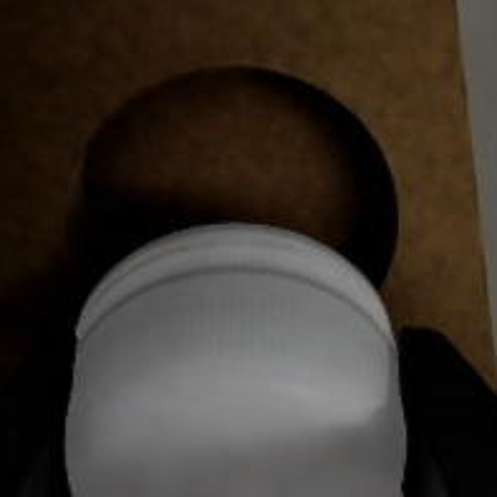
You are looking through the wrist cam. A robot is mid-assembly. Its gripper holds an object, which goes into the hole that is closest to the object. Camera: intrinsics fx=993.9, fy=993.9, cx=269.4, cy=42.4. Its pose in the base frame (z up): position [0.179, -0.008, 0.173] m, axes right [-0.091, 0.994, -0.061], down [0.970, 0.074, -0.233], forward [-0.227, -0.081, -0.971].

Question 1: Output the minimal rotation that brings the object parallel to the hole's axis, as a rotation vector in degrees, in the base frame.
[1, -9, 1]
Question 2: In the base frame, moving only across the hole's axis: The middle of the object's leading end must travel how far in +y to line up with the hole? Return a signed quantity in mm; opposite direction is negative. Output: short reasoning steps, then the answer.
Move right ≈ -0.3 mm, along [-0.09, 0.99, -0.10]
Move away from the camera ≈ -10.1 mm, along [0.88, 0.03, -0.47]
y: -0.3 × 0.99 + -10.1 × 0.03 = -0.6 mm
=> -0.6
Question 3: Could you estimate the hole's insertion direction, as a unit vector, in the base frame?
[-0.47, -0.13, -0.88]
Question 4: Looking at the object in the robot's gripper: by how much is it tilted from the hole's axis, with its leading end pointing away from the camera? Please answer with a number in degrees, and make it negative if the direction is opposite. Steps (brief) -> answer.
If it were straight, the object would be seen about 32° from end-on
It's seen about 42° from end-on
Its rear end leans 42 - 32 = 10° away from the camera, so its leading end points toward the camera
=> -10
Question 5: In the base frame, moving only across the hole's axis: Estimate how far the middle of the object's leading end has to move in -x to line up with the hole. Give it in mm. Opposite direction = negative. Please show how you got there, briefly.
Move right ≈ -0.3 mm, along [-0.09, 0.99, -0.10]
Move away from the camera ≈ -10.1 mm, along [0.88, 0.03, -0.47]
x: -0.3 × -0.09 + -10.1 × 0.88 = -8.9 mm
=> 8.9
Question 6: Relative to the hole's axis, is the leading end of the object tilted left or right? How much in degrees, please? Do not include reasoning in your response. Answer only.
0°
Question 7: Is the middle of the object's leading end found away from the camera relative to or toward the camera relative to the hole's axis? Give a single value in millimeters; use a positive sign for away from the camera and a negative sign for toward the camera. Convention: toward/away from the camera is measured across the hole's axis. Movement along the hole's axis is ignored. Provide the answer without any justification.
10.1
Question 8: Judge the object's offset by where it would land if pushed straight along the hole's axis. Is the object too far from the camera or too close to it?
Too far from the camera, by 10.1 mm.
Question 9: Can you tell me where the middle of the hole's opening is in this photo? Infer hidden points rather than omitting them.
(232, 226)
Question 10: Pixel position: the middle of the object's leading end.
(234, 354)
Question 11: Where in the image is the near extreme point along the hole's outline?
(234, 66)
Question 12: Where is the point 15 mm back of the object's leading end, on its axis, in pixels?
(233, 472)
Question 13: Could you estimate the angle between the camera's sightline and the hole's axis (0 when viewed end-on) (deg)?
25°
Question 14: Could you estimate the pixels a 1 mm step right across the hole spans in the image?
9.3
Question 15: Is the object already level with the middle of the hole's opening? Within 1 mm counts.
No
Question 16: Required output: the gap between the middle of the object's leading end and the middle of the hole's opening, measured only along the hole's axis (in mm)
8.8 mm
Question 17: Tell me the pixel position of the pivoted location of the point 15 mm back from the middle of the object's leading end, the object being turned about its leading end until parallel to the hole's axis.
(233, 450)
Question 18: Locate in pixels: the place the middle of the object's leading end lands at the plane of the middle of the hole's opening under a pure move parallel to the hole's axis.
(234, 309)
